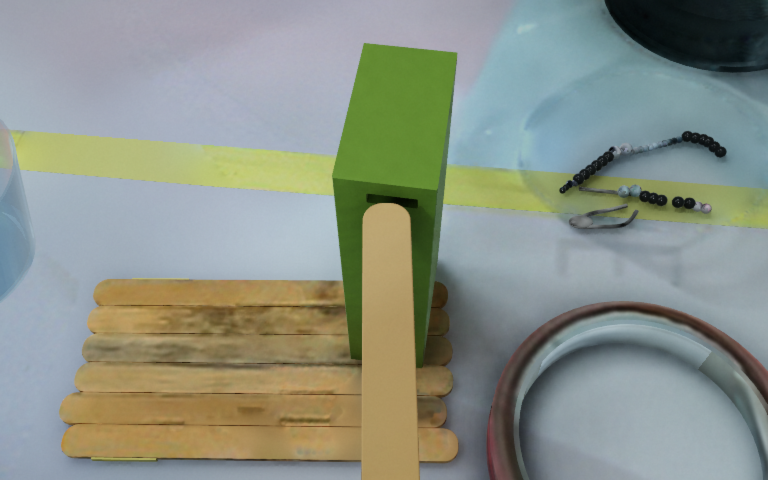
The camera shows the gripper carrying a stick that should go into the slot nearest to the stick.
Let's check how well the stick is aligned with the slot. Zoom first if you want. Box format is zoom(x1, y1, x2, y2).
zoom(230, 110, 500, 380)
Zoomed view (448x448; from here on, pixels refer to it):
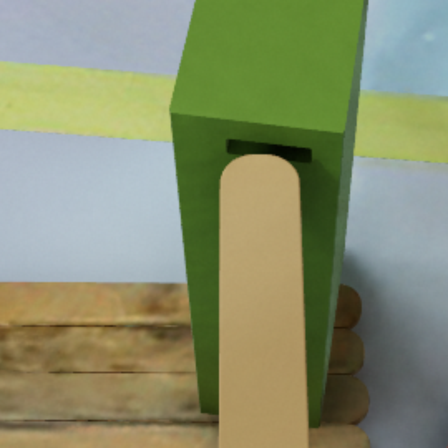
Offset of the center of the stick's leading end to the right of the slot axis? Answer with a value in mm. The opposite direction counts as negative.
-1.0
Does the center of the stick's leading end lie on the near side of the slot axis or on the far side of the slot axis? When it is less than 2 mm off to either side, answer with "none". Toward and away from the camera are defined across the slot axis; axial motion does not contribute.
Near side
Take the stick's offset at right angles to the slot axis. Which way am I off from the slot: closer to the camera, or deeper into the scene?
Closer to the camera.
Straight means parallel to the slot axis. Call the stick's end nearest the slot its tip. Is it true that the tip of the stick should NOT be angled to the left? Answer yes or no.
yes
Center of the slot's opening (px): (268, 151)
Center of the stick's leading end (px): (259, 158)
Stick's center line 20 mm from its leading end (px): (261, 300)
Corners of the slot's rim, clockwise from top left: (225, 138), (311, 148), (311, 163), (226, 153)
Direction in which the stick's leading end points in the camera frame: [-0.01, -0.84, 0.55]
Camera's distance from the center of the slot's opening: 16.5 cm
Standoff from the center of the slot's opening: 4.2 mm
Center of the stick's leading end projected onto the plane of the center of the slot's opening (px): (264, 131)
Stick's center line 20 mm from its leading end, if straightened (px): (233, 298)
